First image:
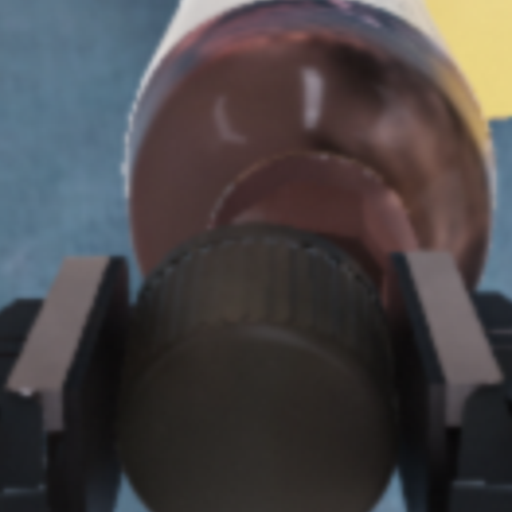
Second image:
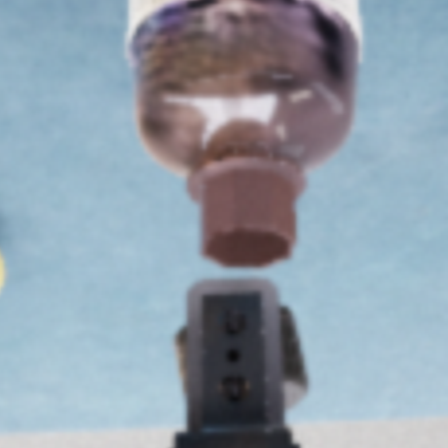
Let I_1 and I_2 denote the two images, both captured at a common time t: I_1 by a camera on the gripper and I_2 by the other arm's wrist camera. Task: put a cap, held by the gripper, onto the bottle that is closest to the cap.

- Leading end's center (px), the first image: x=259, y=340
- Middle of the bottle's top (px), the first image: x=312, y=308
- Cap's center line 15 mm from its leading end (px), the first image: x=258, y=421
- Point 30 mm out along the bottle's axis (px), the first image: x=319, y=414
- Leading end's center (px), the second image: x=234, y=330
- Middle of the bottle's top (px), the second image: x=247, y=248
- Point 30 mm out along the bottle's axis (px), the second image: x=250, y=360
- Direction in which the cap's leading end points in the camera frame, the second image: [-0.23, -0.82, 0.52]
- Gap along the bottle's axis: 19.2 mm
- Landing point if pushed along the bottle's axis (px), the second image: x=233, y=260
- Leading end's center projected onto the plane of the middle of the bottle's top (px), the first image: x=262, y=280

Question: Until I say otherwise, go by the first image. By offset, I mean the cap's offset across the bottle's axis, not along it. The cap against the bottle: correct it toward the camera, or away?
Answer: away

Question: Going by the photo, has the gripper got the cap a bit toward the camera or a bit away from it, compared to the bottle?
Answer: A bit toward the camera, 3.9 mm.

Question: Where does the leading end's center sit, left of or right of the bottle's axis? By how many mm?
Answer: Left, 6.4 mm

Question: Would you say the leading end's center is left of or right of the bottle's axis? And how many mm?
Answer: Left, 6.4 mm

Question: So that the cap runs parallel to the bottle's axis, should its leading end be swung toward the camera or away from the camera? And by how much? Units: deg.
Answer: Away, 10.6 degrees

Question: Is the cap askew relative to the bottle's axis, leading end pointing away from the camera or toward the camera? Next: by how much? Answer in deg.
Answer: Toward, 10.6 degrees

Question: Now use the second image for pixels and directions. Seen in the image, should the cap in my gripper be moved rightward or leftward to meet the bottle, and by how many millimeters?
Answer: Rightward, 3.8 mm
